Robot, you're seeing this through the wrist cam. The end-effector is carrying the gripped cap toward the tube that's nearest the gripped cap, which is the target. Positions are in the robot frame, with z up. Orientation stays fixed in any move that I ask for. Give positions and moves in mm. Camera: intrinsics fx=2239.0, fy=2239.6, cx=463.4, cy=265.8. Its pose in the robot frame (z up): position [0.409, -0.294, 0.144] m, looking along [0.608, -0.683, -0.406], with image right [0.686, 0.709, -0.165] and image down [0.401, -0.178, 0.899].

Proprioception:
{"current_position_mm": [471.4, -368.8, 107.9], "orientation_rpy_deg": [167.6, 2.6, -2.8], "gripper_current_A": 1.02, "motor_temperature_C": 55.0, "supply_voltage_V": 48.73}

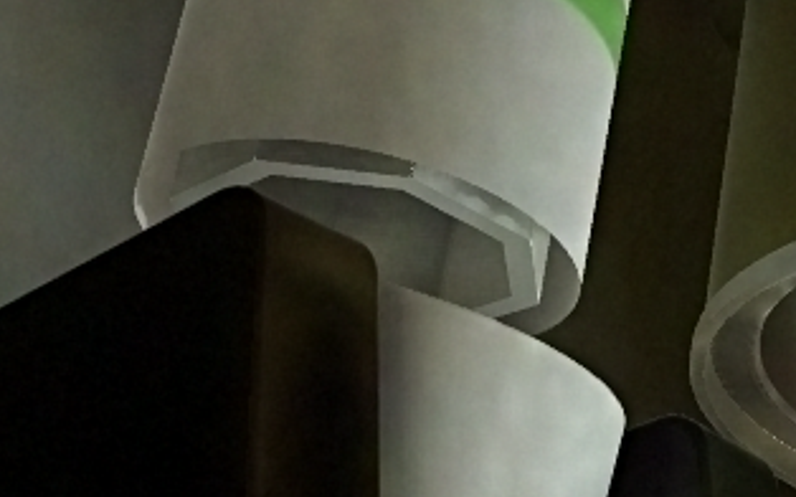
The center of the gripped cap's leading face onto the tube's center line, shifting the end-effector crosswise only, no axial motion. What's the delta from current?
[2.4, -6.1, 0.0]
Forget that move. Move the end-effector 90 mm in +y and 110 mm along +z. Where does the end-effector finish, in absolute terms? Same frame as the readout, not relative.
[471.4, -278.8, 217.9]
